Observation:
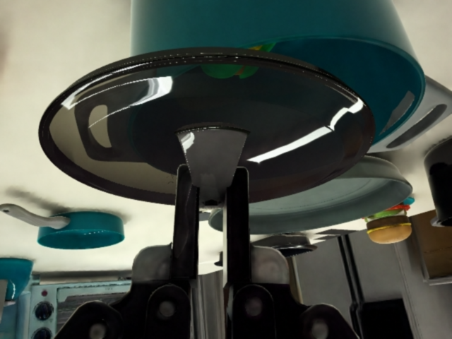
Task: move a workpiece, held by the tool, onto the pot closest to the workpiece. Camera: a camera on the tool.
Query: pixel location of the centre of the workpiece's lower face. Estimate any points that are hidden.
[210, 147]
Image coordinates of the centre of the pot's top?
[272, 133]
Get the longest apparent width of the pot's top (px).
303 px
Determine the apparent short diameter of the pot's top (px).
136 px
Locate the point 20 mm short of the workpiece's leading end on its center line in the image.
[211, 199]
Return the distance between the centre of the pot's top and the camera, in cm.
15.4 cm
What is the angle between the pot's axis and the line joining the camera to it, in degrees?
64.8 degrees
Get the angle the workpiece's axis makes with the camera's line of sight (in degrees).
63.8 degrees
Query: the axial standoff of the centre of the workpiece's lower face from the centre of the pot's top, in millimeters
8 mm
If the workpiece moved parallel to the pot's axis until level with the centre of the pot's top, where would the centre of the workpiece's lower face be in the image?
[208, 128]
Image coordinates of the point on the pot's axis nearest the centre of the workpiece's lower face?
[276, 150]
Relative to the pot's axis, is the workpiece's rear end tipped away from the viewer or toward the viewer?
toward
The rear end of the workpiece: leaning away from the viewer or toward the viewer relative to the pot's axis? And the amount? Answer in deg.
toward, 2.2 degrees
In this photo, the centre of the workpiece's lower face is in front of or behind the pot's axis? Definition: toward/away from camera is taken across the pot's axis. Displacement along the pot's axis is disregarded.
in front
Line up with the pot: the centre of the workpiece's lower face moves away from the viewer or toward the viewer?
away
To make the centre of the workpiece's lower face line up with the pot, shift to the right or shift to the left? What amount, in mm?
right, 24 mm
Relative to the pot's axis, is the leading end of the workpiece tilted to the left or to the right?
right
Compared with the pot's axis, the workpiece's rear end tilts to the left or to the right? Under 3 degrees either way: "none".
left
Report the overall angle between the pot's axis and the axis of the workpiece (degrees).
4.9 degrees
